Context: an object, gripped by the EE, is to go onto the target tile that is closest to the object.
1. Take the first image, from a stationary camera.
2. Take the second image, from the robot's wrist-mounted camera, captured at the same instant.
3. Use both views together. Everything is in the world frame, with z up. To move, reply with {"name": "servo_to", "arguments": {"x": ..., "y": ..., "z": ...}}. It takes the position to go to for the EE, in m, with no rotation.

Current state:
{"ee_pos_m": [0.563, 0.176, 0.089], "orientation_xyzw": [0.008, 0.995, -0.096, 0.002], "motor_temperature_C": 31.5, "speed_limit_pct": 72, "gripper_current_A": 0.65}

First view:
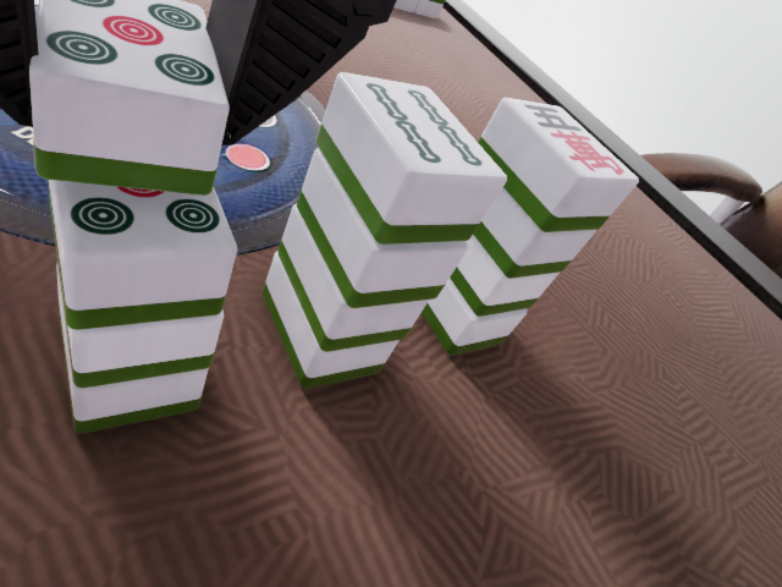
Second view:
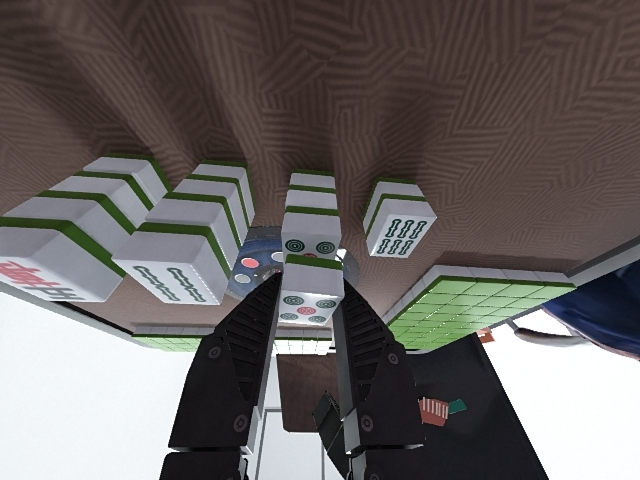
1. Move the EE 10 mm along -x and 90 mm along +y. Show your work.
Now at [0.563, 0.176, 0.089]
Move by [-0.010, 0.090, 0.000]
x: 0.563 - 0.010 = 0.553
y: 0.176 + 0.090 = 0.266
z: 0.089 + 0.000 = 0.089
Final answer: {"name": "servo_to", "arguments": {"x": 0.553, "y": 0.266, "z": 0.089}}

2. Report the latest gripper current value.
0.65 A

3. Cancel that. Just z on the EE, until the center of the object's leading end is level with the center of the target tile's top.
{"name": "servo_to", "arguments": {"x": 0.563, "y": 0.176, "z": 0.085}}
